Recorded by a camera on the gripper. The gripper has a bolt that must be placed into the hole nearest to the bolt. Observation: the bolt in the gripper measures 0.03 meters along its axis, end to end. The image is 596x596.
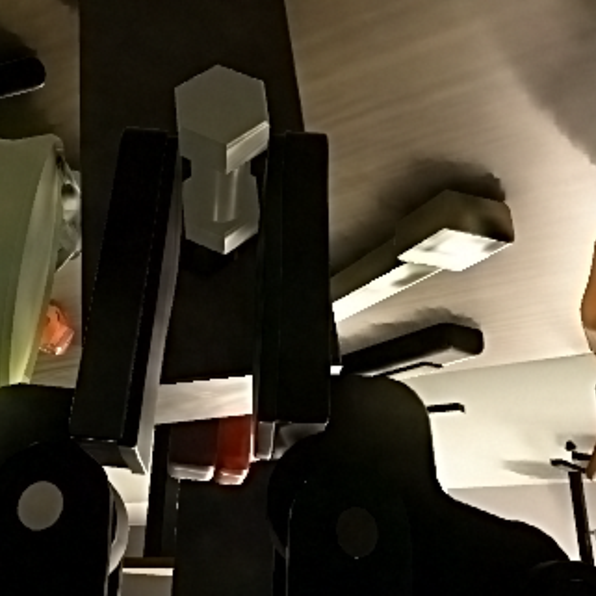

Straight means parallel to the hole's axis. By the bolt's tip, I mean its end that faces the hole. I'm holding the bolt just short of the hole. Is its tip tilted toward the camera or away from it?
Toward the camera.
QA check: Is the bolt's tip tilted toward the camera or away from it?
The tip is tilted 2° toward the camera.
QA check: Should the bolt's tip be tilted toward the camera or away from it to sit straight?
The tip should be tilted 2° away from the camera.
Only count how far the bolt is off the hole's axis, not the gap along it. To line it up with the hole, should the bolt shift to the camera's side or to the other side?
the other side
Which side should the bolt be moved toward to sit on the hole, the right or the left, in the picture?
left
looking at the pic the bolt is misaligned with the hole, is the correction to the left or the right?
to the left
